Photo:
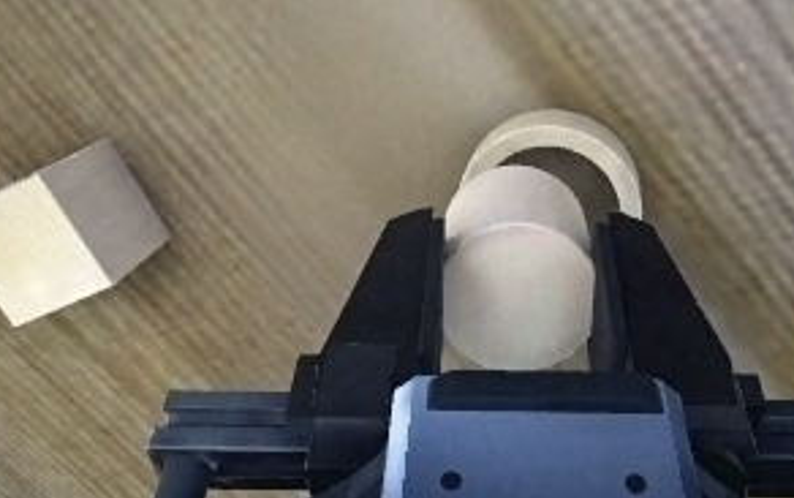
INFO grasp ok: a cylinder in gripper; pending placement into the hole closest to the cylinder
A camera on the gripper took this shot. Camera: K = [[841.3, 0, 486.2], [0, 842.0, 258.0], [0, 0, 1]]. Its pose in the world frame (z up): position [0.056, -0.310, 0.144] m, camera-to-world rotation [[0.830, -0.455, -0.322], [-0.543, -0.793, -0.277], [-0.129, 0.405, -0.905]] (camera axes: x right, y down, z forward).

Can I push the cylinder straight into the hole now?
Not yet. Swing the cylinder's rear end 7 degrees to the left, pivoting on its leading end. Shift the cylinder 6.2 mm to the right and 1.6 mm away from the viewer. Then push it straight in.
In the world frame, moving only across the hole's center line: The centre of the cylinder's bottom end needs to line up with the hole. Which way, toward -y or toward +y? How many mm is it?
-y, 5.4 mm
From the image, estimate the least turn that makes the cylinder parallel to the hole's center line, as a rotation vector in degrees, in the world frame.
[-4, -6, 0]
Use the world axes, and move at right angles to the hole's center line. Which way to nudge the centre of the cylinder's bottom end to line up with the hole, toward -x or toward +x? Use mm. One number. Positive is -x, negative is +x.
-3.4
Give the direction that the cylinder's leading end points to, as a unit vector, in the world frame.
[-0.10, 0.07, -0.99]
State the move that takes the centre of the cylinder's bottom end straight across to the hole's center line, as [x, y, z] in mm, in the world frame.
[3.4, -5.4, 0.0]
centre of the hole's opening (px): (547, 217)
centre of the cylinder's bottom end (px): (514, 232)
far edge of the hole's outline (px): (532, 281)
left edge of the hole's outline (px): (475, 201)
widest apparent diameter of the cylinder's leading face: 142 px
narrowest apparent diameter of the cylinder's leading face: 131 px
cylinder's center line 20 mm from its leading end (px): (516, 274)
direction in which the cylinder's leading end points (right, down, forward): [0.01, -0.41, 0.91]
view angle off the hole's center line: 21 degrees
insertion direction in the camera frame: [0.13, -0.40, 0.91]
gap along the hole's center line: 16.5 mm
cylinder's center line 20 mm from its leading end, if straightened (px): (503, 273)
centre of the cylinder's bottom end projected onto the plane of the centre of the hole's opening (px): (521, 205)
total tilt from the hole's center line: 7 degrees
